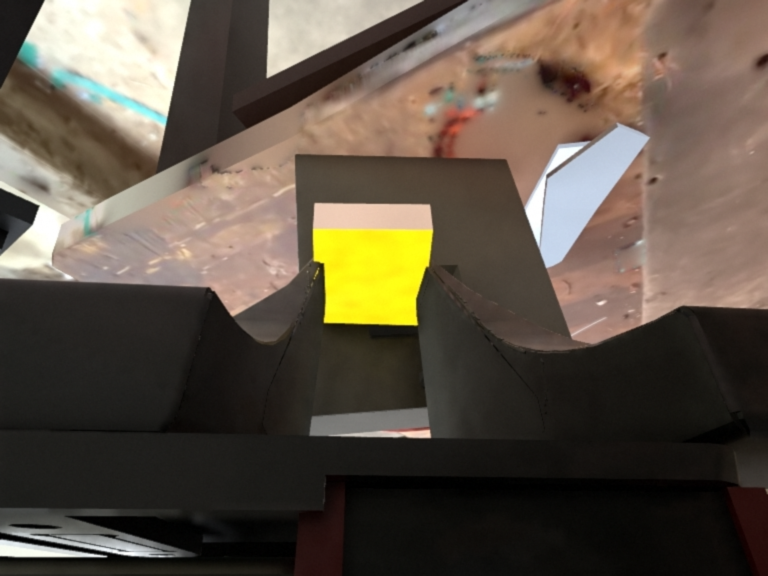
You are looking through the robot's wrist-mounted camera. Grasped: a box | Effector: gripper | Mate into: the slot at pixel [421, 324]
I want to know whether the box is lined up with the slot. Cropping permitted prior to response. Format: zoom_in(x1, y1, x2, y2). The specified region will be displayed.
zoom_in(230, 150, 550, 470)
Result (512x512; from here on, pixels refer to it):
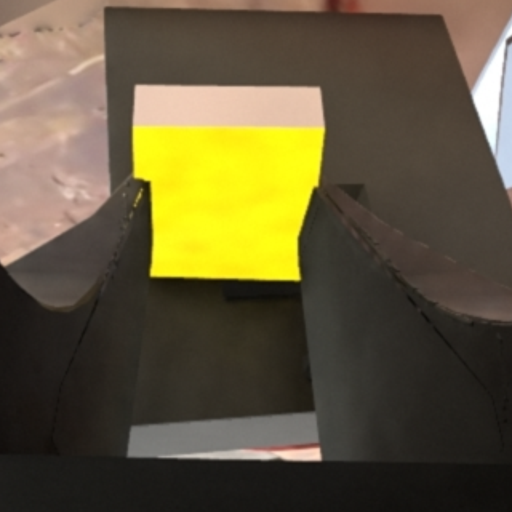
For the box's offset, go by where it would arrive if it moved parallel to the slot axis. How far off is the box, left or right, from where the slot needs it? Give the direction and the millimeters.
19 mm left
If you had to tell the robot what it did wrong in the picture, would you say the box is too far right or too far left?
I'd say it's too far left.
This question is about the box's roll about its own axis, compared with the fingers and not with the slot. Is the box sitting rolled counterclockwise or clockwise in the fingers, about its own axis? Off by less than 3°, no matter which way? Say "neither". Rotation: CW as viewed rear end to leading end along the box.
neither
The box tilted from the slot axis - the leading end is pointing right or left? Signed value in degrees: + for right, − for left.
1
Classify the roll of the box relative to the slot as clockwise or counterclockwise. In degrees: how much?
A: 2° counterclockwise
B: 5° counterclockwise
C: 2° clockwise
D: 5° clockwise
D
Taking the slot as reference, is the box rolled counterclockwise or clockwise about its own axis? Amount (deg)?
5° clockwise
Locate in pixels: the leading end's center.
(222, 260)
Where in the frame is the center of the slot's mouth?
(306, 278)
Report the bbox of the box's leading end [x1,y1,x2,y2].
[136, 240, 306, 280]
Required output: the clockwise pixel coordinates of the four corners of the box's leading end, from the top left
(138, 240), (303, 246), (306, 280), (136, 275)
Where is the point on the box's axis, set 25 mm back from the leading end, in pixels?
(235, 198)
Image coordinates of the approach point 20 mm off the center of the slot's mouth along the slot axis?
(326, 232)
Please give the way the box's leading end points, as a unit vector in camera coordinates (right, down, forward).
[-0.13, 0.53, 0.84]
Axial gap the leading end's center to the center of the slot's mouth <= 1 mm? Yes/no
Yes
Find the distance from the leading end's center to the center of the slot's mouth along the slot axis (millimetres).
1
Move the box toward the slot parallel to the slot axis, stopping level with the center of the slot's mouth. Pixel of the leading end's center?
(222, 262)
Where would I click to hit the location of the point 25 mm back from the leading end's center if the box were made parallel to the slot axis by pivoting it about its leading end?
(237, 198)
